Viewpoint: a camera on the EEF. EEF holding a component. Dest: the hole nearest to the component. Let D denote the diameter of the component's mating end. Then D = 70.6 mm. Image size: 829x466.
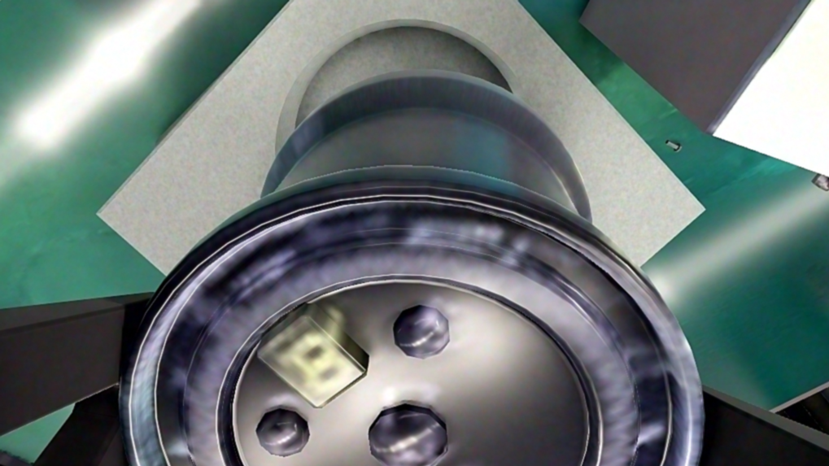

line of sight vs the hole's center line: 7°
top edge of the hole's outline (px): (406, 18)
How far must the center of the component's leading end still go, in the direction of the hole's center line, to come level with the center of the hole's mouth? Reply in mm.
Unclear when looking along the axis: roughly 22 to 41 mm. A look from the side would help.
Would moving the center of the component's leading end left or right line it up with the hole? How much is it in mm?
left, 4.5 mm
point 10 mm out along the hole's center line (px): (406, 162)
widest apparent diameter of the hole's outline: 265 px
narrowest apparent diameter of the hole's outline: 263 px
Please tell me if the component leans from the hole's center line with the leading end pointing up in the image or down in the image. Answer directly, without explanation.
up
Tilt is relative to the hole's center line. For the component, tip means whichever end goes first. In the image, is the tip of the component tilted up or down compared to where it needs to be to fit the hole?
up
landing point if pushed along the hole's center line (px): (423, 199)
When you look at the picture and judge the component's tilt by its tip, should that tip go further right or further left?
The tip should go further left.
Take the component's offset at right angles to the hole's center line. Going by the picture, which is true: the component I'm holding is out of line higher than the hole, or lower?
lower
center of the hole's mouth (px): (407, 157)
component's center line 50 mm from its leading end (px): (414, 354)
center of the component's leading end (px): (424, 227)
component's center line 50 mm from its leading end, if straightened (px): (426, 303)
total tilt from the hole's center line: 10°
